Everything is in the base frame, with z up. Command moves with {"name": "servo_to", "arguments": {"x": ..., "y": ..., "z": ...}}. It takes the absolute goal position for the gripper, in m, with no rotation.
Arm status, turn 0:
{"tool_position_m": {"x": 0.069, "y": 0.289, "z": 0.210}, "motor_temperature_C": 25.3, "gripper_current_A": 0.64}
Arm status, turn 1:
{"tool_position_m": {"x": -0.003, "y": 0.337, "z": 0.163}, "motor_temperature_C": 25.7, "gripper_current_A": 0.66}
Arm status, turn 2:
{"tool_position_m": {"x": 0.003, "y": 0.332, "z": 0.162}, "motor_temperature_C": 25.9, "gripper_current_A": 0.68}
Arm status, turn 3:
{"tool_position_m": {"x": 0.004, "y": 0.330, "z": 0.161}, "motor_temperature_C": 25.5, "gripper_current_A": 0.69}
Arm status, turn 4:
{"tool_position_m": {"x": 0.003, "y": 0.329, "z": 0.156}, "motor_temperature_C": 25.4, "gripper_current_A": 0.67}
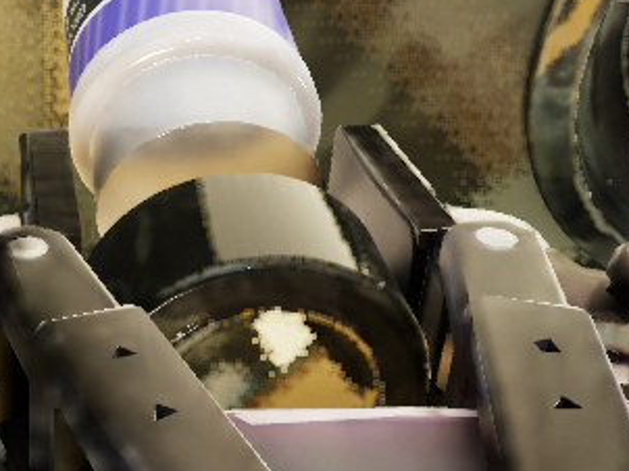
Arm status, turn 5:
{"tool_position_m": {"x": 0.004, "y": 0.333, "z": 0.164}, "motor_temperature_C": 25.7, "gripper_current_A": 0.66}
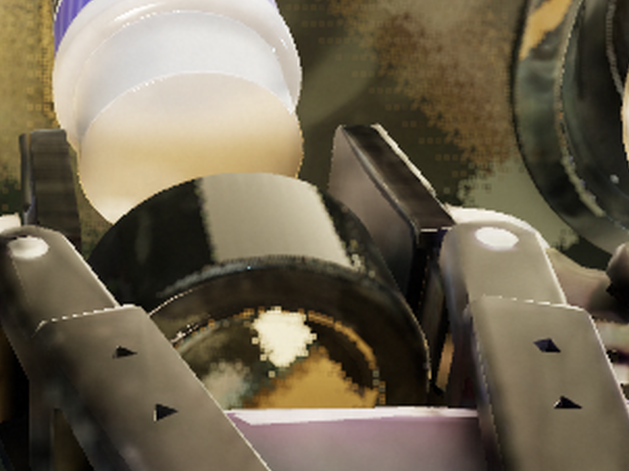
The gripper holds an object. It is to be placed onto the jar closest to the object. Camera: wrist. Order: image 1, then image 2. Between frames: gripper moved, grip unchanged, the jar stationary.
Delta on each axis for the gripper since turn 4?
{"x": 0.001, "y": 0.004, "z": 0.008}
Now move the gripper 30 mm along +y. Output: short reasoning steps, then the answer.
Now at {"x": 0.004, "y": 0.333, "z": 0.164}
Move by {"x": 0.000, "y": 0.030, "z": 0.000}
x: 0.004 + 0.000 = 0.004
y: 0.333 + 0.030 = 0.363
z: 0.164 + 0.000 = 0.164
Answer: {"name": "servo_to", "arguments": {"x": 0.004, "y": 0.363, "z": 0.164}}
